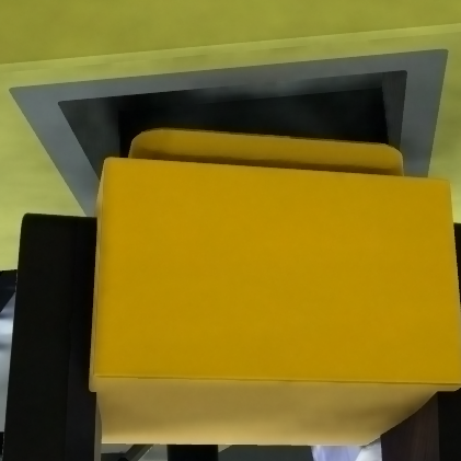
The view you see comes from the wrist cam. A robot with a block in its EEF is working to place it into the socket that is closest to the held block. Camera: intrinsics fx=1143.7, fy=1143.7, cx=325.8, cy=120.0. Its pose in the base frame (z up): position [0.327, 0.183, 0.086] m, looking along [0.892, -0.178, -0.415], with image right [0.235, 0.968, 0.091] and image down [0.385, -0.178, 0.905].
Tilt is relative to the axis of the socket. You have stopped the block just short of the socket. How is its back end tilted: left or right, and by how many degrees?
Left, 3°

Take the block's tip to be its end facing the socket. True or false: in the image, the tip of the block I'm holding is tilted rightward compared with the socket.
True

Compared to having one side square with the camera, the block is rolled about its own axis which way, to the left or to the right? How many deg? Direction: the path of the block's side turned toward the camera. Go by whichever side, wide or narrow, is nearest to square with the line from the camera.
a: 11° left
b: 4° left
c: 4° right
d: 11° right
d

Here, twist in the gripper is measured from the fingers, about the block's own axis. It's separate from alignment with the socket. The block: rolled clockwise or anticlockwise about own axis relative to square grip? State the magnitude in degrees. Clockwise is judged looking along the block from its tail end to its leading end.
4° clockwise

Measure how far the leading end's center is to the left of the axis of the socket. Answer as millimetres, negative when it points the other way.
0

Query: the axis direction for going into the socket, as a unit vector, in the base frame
[0.00, 0.00, -1.00]

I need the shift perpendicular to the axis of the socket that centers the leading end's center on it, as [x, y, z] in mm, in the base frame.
[0.1, -0.2, 0.0]

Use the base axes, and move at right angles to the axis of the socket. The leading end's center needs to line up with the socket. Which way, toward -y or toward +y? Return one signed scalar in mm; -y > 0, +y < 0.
0

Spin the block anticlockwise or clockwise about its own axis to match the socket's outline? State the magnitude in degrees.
15° anticlockwise

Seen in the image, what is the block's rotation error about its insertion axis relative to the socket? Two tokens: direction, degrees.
clockwise 15

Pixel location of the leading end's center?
(250, 185)

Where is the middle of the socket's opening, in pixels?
(247, 153)

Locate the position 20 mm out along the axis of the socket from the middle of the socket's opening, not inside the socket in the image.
(259, 340)

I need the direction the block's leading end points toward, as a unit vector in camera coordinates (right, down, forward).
[-0.03, -0.91, 0.42]

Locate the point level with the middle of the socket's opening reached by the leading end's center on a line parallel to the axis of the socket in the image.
(248, 153)

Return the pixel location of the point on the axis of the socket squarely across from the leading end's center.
(249, 185)
